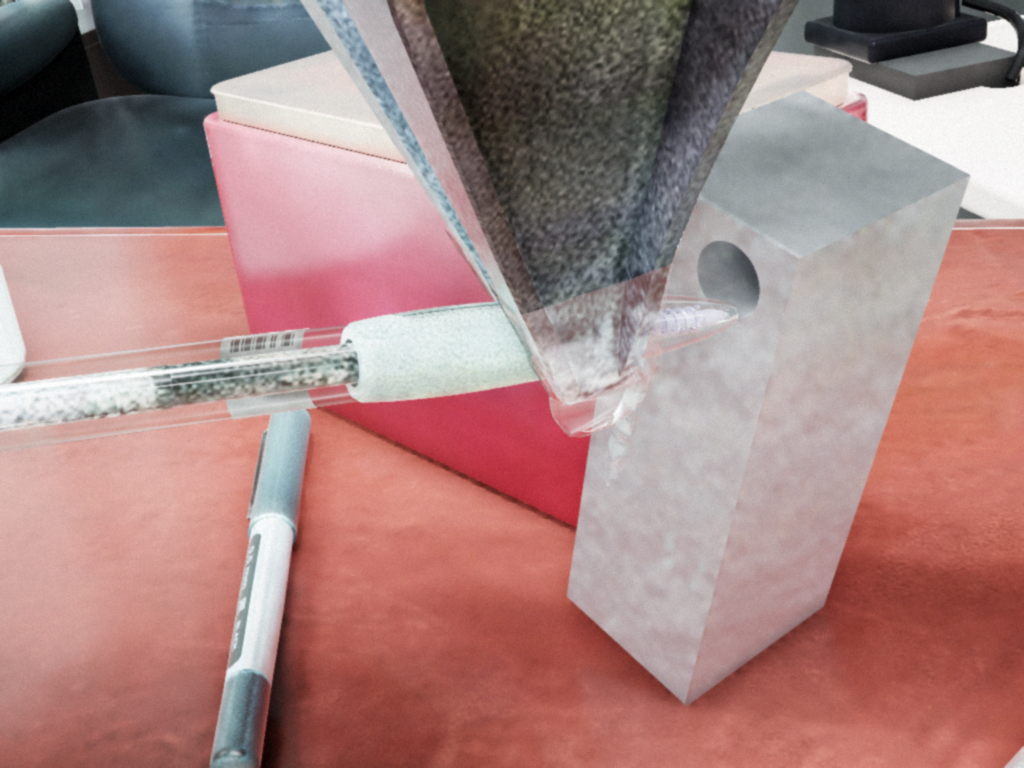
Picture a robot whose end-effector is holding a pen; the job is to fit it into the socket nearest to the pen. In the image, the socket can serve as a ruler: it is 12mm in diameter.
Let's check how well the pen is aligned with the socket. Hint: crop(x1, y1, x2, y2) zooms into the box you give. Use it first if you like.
crop(630, 190, 850, 410)
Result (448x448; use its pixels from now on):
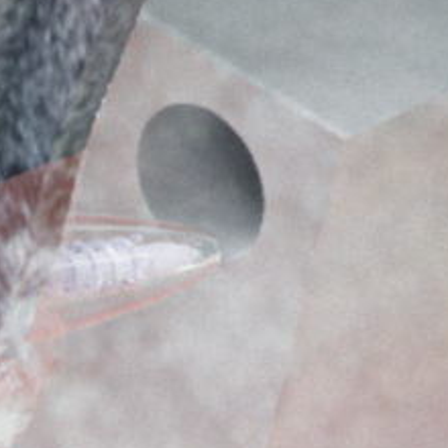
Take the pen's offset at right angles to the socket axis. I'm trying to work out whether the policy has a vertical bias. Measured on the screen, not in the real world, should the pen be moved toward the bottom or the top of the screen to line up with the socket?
Top
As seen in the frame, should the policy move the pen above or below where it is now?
Above
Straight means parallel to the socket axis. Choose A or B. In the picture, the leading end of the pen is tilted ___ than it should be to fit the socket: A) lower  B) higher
A
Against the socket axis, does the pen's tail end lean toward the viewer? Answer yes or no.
No
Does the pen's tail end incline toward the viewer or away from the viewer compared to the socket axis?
Away
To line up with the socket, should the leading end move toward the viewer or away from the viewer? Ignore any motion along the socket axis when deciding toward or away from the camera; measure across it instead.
Away
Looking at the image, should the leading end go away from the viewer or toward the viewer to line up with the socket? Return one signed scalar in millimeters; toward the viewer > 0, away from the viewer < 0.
-5.5
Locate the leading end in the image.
(211, 252)
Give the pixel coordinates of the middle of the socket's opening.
(199, 183)
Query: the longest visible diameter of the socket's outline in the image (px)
166 px
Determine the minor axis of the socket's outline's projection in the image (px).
115 px
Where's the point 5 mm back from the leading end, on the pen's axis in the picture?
(149, 260)
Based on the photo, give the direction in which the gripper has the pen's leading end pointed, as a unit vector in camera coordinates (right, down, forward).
[0.91, -0.13, 0.40]
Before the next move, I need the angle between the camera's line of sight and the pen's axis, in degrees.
56°
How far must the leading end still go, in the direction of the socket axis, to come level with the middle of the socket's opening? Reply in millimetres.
6.9 mm
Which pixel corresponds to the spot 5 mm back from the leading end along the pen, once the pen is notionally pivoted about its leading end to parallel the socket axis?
(162, 277)
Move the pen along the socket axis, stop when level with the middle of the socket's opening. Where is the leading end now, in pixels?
(277, 219)
